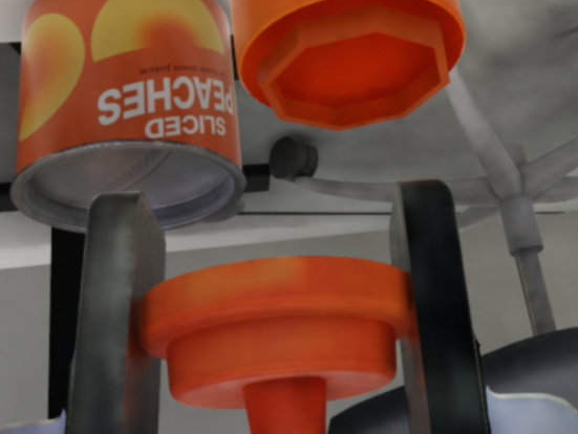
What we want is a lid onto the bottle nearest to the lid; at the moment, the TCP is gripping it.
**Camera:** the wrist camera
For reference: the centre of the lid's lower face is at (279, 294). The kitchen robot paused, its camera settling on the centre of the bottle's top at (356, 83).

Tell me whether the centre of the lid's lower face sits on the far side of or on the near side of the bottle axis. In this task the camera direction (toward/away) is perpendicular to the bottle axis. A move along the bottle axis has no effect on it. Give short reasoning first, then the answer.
Leading end at (279, 294), bottle at (356, 83)
Gap along the axis ≈ 31.7 mm
Pushed straight on, it lands at (257, 86)
Its miss has a component of 10.6 px to the near side
Scale that way ≈ 3.44 px/mm
Offset = 10.6 / 3.44 = 3.1 mm
Answer: Near side
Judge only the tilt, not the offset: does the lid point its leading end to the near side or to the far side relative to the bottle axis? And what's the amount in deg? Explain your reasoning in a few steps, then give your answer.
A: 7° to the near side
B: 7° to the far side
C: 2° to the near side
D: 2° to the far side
Leading end at (279, 294)
10 mm back along its center line: (282, 373)
If it were straight, that would be at (287, 372)
The difference has a component of 0.8 px to the far side
At about 1.79 px/mm, that's 0.8 / 1.79 = 0.4 mm
Its rear end leans asin(0.4 / 10) = 2° that way, so its leading end points to the near side
Answer: C
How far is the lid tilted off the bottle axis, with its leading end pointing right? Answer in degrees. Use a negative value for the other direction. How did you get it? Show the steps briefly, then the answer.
Leading end at (279, 294)
10 mm back along its center line: (282, 373)
If it were straight, that would be at (287, 372)
The difference has a component of 4.9 px left
At about 8.06 px/mm, that's 4.9 / 8.06 = 0.6 mm
Its rear end leans asin(0.6 / 10) = 3° that way, so its leading end points right
Answer: 3
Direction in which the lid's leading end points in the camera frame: [-0.08, -0.90, 0.42]
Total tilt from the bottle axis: 4°
